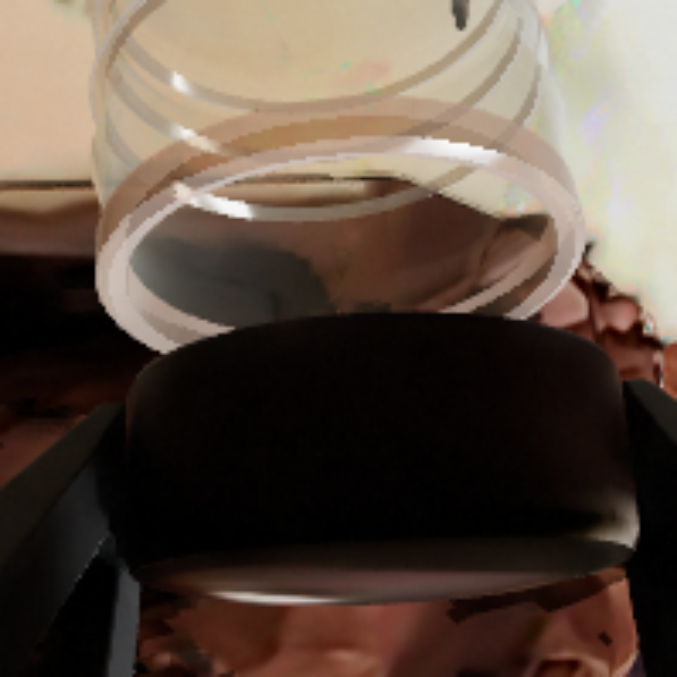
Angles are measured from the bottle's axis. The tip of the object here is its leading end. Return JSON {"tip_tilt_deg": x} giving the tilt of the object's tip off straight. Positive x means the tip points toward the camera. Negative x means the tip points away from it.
{"tip_tilt_deg": 4}
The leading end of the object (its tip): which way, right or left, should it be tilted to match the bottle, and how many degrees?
Left, 4°
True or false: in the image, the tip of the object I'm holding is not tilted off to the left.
True
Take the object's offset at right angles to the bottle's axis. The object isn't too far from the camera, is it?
Yes, it is.
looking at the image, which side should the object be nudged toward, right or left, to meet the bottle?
left
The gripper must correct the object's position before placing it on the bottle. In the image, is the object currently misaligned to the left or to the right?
To the right
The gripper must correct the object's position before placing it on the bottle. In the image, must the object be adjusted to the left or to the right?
To the left
